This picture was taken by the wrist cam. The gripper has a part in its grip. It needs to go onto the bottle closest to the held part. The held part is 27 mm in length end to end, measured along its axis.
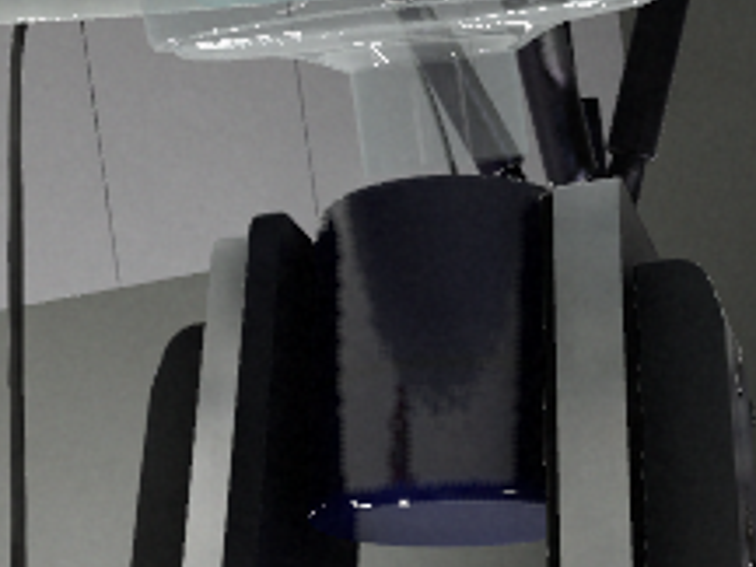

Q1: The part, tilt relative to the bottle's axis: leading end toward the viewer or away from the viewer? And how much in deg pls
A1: 24° away
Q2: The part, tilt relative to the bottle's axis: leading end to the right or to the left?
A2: right
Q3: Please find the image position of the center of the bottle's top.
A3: (430, 62)
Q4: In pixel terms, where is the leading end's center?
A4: (452, 222)
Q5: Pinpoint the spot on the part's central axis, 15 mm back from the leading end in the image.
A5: (454, 388)
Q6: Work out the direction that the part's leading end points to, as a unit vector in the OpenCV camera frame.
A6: [-0.02, -0.92, 0.39]
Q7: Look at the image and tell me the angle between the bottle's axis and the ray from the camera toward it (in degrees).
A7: 88
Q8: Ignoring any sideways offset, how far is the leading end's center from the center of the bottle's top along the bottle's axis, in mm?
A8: 14.4 mm
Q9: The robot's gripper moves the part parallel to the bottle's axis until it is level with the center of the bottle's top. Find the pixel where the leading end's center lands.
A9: (430, 62)
